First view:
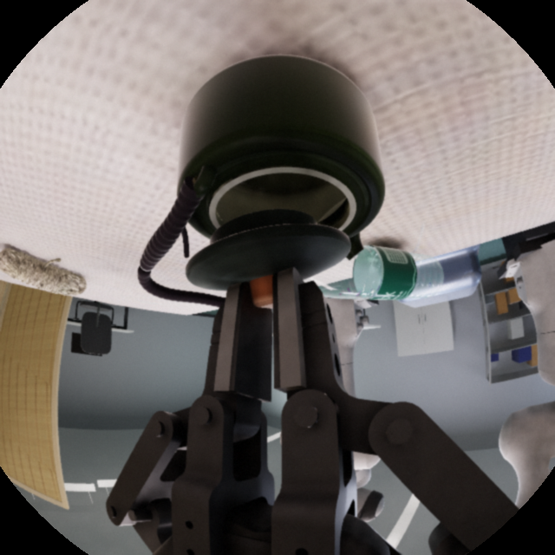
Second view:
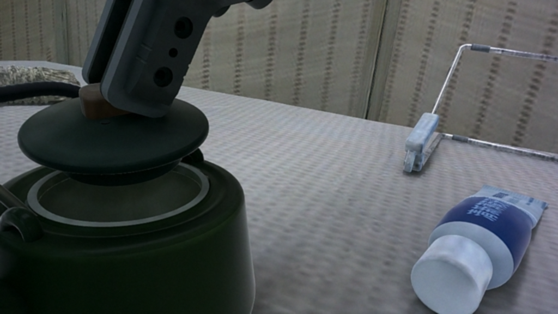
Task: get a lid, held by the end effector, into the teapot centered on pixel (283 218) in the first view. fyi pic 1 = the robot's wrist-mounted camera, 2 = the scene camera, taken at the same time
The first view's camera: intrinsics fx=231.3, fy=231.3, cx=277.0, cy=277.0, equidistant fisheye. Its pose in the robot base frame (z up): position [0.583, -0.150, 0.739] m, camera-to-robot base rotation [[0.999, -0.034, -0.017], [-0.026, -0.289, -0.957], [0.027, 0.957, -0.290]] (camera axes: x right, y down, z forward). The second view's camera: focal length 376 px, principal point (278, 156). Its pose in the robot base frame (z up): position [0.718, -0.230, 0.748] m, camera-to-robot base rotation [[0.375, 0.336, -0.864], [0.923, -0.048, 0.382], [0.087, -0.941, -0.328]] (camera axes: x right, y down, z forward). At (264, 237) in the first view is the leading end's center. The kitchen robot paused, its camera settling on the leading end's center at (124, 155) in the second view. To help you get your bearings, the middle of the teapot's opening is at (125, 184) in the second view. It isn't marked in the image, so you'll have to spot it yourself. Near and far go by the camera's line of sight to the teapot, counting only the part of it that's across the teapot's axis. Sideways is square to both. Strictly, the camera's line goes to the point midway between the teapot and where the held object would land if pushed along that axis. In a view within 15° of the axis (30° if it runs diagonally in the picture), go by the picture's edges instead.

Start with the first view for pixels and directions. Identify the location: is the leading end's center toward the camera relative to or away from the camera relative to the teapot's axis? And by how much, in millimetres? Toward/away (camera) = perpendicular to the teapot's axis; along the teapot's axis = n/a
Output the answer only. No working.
0.0 mm

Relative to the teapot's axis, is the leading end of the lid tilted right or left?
Left

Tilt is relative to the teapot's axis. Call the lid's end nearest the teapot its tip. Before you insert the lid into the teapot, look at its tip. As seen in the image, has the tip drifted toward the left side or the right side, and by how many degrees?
The left side, 9 degrees

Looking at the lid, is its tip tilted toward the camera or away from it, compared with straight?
toward

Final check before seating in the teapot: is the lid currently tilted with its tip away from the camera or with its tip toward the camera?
It is tilted with its tip 3° toward the camera.

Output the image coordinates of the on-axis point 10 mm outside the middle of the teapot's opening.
(284, 240)

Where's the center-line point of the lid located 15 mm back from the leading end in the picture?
(271, 274)

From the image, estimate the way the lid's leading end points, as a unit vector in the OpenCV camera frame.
[-0.19, -0.95, 0.23]

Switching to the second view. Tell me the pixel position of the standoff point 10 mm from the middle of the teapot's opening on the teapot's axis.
(124, 158)

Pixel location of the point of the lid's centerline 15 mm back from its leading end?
(119, 117)

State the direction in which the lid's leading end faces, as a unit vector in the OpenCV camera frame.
[-0.09, 0.87, 0.48]

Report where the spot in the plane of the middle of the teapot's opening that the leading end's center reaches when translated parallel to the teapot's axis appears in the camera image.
(125, 176)

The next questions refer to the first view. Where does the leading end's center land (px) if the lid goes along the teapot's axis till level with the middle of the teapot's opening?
(264, 218)
